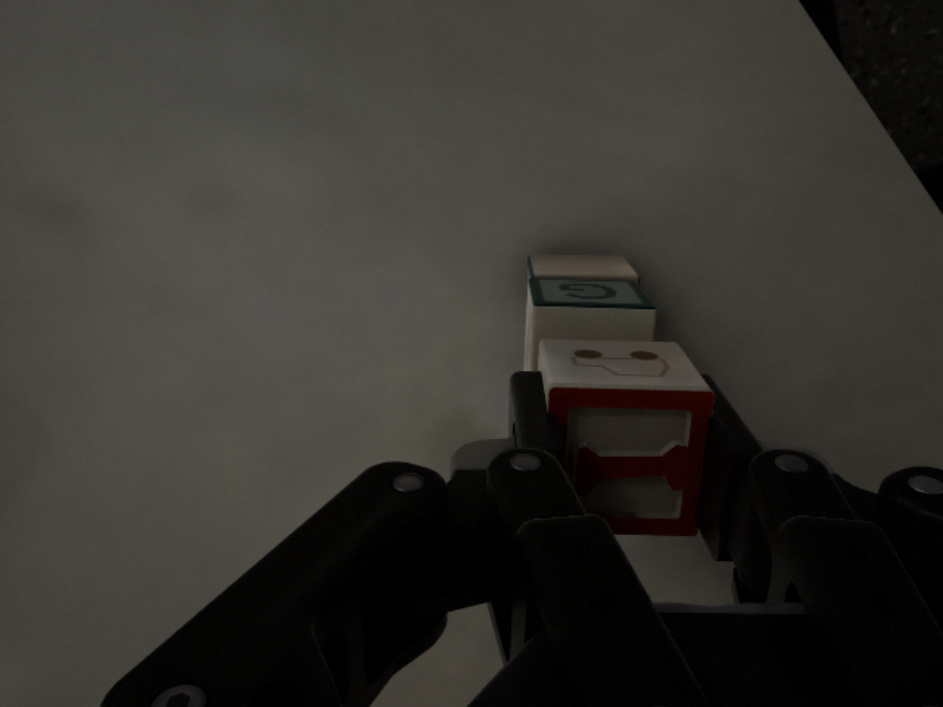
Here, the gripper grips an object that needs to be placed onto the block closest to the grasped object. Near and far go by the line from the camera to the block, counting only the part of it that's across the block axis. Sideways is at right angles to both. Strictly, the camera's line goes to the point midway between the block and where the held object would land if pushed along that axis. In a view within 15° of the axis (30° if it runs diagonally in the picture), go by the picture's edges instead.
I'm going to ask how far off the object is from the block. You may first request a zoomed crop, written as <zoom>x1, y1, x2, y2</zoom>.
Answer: <zoom>460, 230, 730, 500</zoom>
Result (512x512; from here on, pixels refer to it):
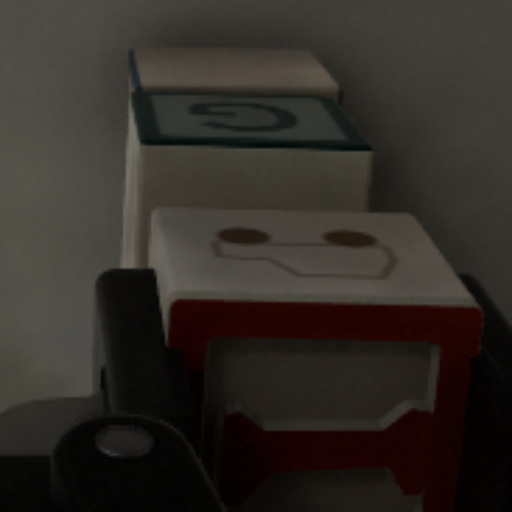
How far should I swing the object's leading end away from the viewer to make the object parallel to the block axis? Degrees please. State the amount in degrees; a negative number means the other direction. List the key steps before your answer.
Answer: If it were straight, the object would be seen about 23° from end-on
It's seen about 23° from end-on
Its back end leans 23 - 23 = 0°
Final answer: 0
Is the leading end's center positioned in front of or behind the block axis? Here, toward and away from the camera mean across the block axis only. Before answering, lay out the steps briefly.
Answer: Leading end at [273, 330], block at [249, 255]
Gap along the axis ≈ 22.1 mm
Pushed straight on, it lands at [250, 268]
Its miss has a component of 12.6 px away from the viewer
Scale that way ≈ 7.25 px/mm
Offset = 12.6 / 7.25 = 1.7 mm
Final answer: behind
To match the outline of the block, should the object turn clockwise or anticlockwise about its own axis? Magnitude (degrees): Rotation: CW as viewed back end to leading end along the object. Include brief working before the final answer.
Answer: Across its leading end, its midline runs from [144, 327] to [402, 334]
Matched to the block, that would run from [144, 327] to [402, 334]
So it's rolled about 0°
Final answer: 0°
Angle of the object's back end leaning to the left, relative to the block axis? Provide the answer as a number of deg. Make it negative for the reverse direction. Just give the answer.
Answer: 0
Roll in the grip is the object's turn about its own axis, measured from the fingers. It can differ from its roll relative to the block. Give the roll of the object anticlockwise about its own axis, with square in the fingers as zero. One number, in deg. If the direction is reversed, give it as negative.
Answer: 0
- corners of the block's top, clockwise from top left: [138, 139], [377, 146], [355, 367], [127, 360]
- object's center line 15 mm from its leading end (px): [292, 383]
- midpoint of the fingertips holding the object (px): [274, 350]
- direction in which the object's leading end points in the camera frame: [0.02, -0.32, 0.95]
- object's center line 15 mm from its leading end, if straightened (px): [291, 382]
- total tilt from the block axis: 1°
